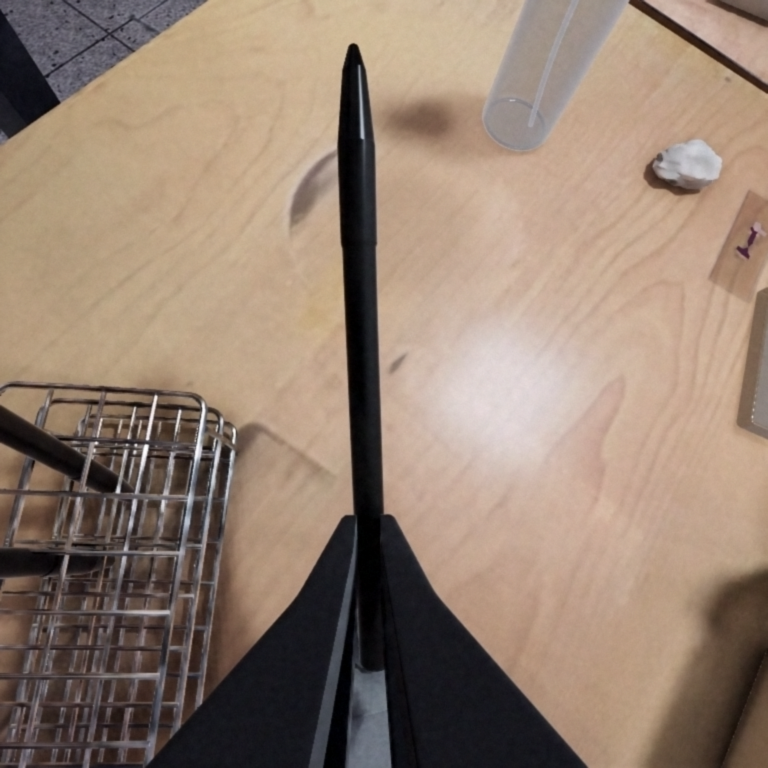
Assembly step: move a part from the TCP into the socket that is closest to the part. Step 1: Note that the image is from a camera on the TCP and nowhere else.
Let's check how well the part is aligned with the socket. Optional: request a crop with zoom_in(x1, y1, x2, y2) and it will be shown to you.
zoom_in(300, 580, 480, 760)
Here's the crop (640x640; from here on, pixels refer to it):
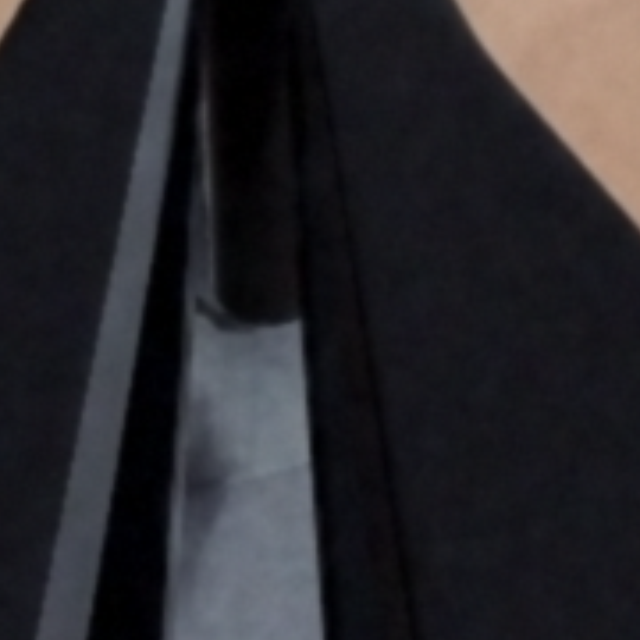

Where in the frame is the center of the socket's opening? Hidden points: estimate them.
[254, 257]

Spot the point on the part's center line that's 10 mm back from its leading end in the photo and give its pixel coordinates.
[259, 166]

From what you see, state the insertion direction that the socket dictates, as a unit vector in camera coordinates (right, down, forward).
[-0.19, 0.95, 0.25]

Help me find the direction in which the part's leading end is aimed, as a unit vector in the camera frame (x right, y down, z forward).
[0.02, 0.99, 0.16]

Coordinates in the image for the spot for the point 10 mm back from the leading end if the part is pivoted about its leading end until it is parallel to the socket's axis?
[289, 177]

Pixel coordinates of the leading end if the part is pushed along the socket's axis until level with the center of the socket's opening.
[258, 308]

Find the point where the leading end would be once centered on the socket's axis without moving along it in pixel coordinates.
[259, 236]

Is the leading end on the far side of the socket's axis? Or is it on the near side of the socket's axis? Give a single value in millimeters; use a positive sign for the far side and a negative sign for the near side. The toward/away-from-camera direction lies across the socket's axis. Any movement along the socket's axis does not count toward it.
-4.3

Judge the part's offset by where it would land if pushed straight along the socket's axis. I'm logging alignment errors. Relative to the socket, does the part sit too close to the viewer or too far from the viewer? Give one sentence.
It sits too close to the viewer.

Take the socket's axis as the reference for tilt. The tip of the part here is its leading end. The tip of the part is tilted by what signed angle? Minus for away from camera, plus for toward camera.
+3°

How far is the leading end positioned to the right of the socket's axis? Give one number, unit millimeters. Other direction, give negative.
1.2

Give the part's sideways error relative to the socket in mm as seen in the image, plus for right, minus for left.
+1.2 mm

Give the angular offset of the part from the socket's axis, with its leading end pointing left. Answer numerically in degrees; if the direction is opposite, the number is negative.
-13

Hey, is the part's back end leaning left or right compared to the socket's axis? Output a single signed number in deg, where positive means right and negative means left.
-13
